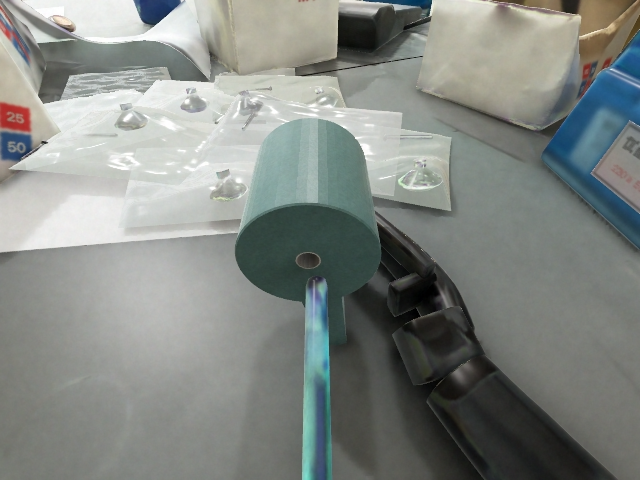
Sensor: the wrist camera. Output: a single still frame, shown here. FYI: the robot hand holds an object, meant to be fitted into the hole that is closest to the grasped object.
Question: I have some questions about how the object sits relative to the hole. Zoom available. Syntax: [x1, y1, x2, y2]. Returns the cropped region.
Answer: [260, 200, 430, 370]
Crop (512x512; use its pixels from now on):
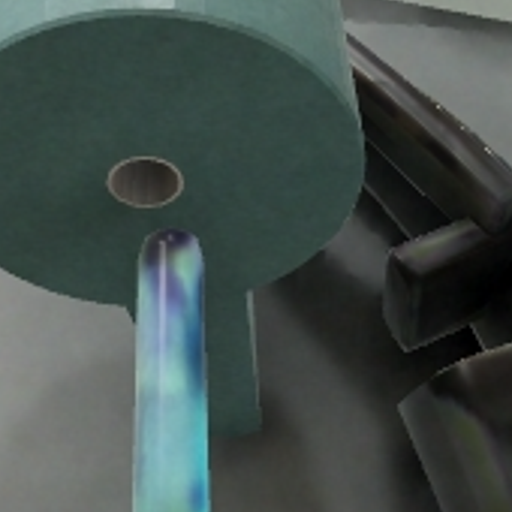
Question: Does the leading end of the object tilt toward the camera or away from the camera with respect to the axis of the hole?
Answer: toward
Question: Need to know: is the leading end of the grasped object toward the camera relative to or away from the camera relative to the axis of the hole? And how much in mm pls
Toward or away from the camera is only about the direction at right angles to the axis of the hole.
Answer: 0.4 mm toward
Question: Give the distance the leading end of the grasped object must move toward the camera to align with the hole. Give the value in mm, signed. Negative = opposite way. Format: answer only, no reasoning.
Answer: -0.4
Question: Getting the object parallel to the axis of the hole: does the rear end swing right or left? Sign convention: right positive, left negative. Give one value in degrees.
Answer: -1
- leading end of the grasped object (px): x=170, y=241
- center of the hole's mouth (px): x=145, y=182
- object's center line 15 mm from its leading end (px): x=170, y=364
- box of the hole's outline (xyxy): [110, 159, 179, 205]
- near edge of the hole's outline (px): x=145, y=159
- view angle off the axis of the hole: 48°
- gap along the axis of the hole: 9.1 mm
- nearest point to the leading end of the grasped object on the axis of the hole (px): x=143, y=243
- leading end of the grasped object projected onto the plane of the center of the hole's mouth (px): x=171, y=180
